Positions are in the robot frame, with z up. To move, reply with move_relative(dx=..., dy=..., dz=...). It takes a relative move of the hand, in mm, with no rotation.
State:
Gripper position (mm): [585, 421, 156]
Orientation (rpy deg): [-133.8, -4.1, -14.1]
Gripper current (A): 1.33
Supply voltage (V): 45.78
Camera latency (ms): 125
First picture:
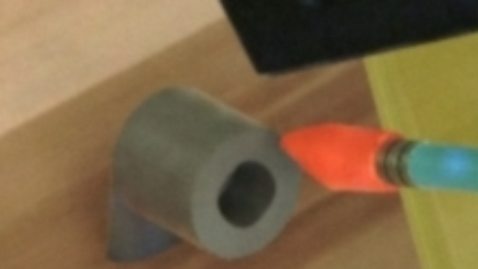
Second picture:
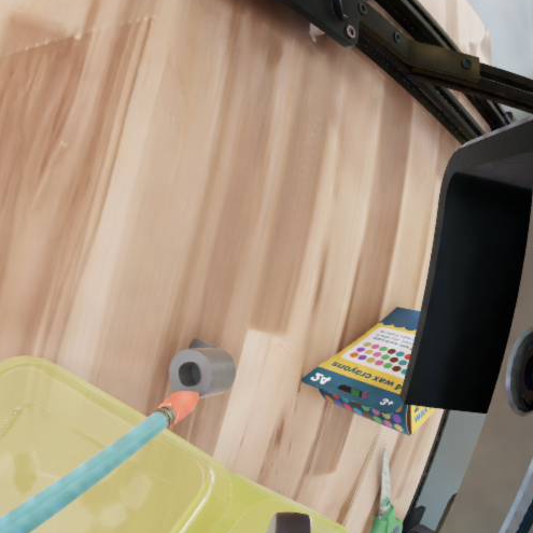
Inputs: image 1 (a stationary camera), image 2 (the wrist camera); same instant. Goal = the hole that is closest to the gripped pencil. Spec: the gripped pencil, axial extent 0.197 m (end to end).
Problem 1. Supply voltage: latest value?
45.78 V
